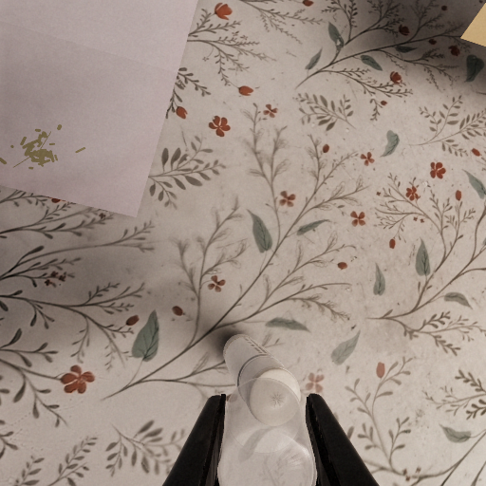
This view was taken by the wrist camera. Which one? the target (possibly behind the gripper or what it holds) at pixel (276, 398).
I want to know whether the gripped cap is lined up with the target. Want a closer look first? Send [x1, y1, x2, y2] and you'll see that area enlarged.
[150, 306, 330, 486]
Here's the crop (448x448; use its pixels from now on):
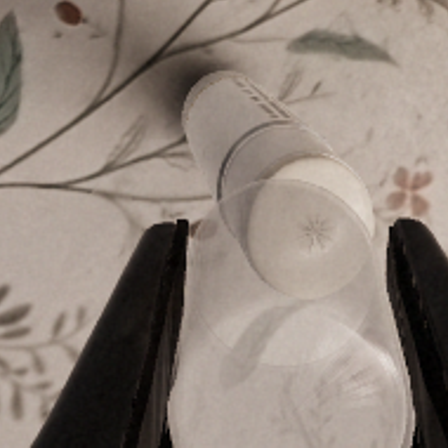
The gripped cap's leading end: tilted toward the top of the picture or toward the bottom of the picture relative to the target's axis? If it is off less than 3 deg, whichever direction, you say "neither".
up
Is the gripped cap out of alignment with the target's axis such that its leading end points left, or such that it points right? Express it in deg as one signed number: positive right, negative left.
12
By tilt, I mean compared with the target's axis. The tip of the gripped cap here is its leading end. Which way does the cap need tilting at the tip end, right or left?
Left
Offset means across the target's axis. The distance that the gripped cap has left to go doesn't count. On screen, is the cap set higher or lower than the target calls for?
higher
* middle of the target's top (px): x=314, y=231
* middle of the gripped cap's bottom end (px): x=282, y=274
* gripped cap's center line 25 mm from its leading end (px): x=290, y=419
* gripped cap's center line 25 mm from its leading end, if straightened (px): x=341, y=377
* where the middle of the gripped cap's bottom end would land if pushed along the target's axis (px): x=251, y=218
